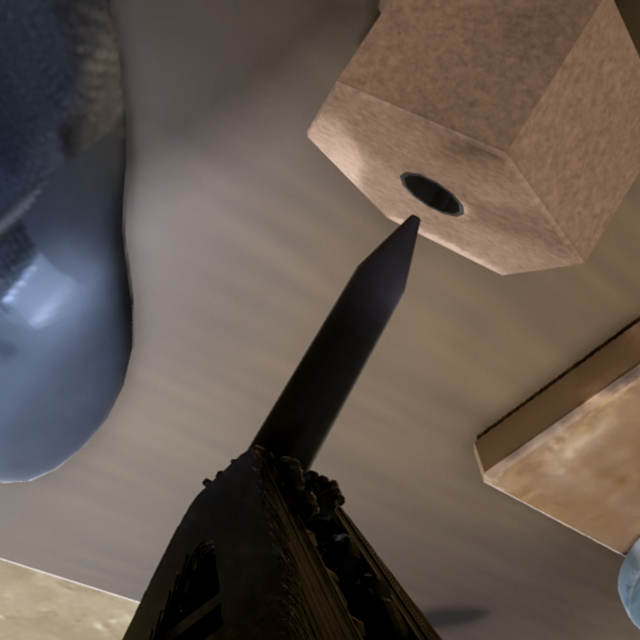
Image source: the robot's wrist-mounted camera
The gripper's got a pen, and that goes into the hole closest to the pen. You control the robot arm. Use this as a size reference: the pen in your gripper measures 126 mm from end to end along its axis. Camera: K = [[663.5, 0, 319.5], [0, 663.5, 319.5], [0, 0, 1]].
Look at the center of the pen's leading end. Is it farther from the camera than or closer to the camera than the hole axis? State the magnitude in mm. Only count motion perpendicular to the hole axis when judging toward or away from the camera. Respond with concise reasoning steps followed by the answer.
Leading end at [415, 217], hole at [431, 194]
Gap along the axis ≈ 5.8 mm
Pushed straight in, it lands at [433, 189]
Its miss has a component of 5.1 px closer to the camera
Scale that way ≈ 2.01 px/mm
Offset = 5.1 / 2.01 = 2.5 mm
Answer: 2.5 mm closer

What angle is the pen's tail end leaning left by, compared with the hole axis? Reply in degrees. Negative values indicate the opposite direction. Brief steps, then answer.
Leading end at [415, 217]
30 mm back along its center line: [329, 369]
If it were straight, that would be at [320, 366]
The difference has a component of 8.6 px right
At about 6.15 px/mm, that's 8.6 / 6.15 = 1.4 mm
Its tail end leans asin(1.4 / 30) = 3° that way, so its leading end points left
Answer: -3

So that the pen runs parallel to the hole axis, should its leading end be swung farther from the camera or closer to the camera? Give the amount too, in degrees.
8° closer

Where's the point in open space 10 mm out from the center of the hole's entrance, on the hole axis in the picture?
[401, 242]

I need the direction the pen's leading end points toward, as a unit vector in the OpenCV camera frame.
[0.49, -0.84, 0.23]

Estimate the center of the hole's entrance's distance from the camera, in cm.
12.0 cm
